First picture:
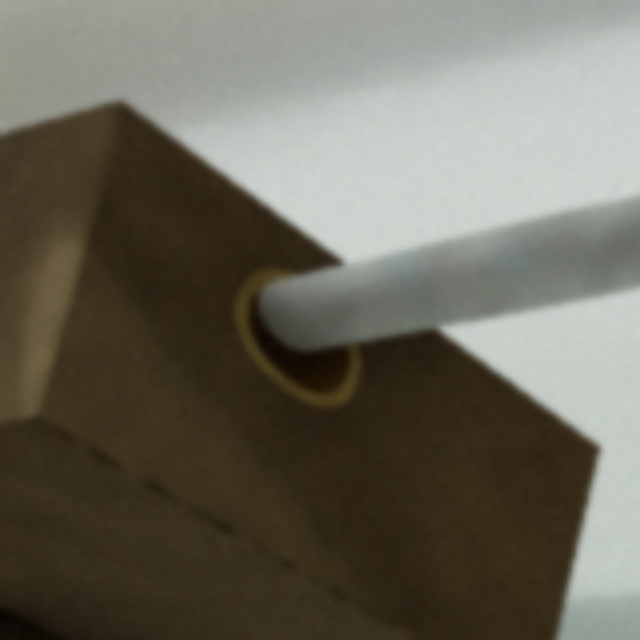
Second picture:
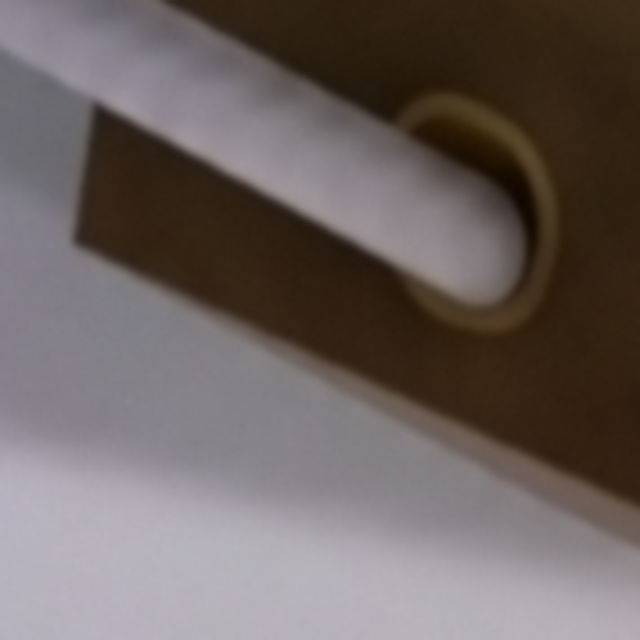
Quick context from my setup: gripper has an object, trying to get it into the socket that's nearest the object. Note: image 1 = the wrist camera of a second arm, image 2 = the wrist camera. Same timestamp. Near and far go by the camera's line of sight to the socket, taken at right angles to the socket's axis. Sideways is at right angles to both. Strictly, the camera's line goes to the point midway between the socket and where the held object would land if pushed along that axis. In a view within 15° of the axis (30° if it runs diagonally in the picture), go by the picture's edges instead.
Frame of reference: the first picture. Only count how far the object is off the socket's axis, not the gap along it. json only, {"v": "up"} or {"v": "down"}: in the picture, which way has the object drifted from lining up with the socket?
{"v": "up"}
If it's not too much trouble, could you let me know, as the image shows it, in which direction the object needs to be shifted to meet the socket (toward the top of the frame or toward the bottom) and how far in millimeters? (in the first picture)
Toward the bottom of the frame, 2.3 mm
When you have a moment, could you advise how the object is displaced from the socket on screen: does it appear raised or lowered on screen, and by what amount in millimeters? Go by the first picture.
Raised, 2.3 mm
